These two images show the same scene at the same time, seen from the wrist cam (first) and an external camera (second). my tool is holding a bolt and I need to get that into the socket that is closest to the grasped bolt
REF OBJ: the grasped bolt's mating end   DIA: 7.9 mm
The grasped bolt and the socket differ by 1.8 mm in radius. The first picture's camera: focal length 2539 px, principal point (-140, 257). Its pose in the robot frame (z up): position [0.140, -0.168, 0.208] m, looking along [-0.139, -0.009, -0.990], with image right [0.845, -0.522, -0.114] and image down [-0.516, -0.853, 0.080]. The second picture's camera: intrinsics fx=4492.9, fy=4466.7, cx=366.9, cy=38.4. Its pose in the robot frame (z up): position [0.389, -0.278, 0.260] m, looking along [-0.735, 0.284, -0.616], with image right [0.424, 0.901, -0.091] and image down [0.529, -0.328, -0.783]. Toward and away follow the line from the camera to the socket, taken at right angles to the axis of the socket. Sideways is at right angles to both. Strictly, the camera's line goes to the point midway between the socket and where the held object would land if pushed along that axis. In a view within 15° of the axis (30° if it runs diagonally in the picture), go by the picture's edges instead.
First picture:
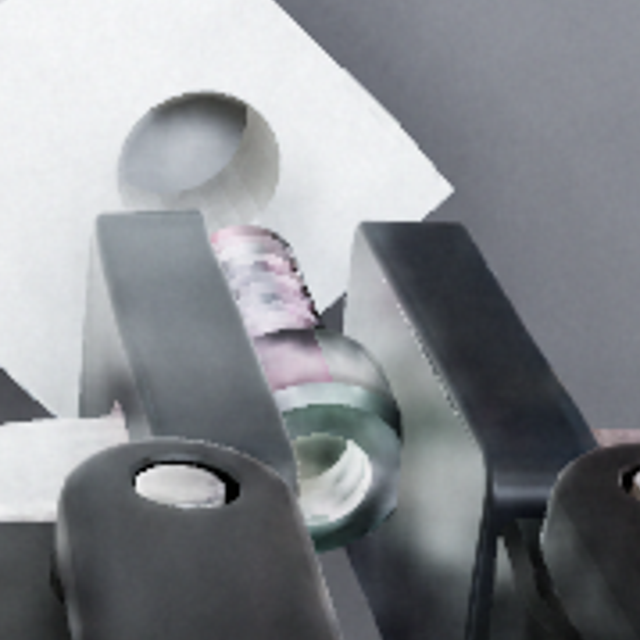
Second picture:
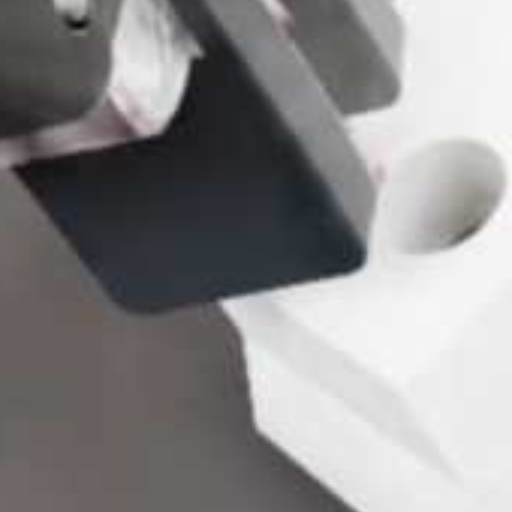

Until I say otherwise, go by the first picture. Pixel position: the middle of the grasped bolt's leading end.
(239, 275)
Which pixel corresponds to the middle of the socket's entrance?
(198, 169)
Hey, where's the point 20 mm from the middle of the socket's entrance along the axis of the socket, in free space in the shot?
(263, 281)
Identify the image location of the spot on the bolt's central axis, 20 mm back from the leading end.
(301, 446)
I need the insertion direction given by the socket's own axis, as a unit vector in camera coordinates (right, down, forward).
[-0.08, -0.38, 0.92]
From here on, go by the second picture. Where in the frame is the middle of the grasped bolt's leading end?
(342, 189)
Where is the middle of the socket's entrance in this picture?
(438, 196)
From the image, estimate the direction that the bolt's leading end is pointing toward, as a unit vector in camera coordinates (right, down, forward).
[0.54, 0.59, 0.61]
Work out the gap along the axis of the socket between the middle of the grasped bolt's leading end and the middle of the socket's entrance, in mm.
5.4 mm
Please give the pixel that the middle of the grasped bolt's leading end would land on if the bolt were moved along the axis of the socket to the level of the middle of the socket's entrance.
(370, 230)
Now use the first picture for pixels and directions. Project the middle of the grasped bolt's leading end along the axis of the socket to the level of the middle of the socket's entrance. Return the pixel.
(222, 245)
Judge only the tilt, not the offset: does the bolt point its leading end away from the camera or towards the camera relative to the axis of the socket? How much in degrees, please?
Towards, 7 degrees
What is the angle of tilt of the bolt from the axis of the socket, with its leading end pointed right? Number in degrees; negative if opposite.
5
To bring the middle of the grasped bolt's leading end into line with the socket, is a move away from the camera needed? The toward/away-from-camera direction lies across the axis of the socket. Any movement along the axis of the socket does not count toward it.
No
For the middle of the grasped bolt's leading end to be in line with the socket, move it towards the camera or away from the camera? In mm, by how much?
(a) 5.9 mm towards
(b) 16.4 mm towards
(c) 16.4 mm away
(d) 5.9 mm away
a
